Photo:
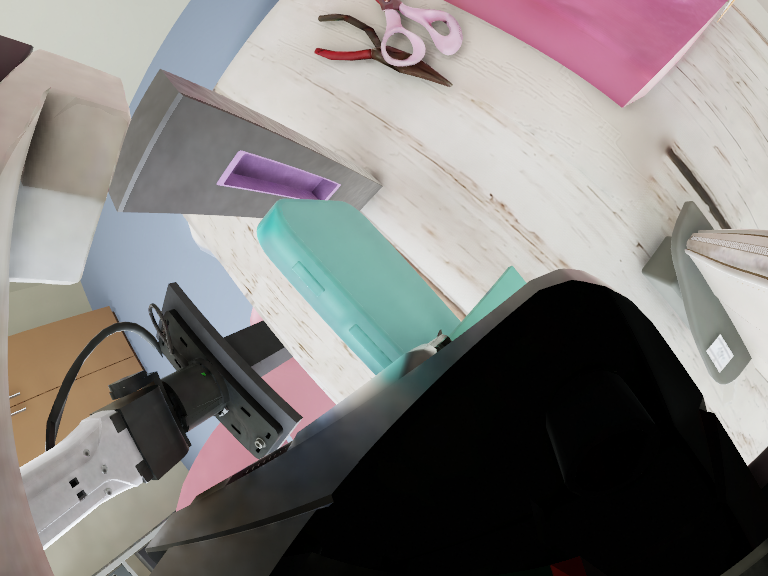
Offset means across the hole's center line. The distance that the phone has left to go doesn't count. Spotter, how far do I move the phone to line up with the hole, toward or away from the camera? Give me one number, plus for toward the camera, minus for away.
-25.0 mm
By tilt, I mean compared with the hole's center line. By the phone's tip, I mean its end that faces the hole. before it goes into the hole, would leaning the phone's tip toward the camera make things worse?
yes
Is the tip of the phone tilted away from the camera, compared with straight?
No
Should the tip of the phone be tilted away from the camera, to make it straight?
Yes
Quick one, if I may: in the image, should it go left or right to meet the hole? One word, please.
right
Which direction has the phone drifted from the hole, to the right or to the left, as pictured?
It has drifted to the left.
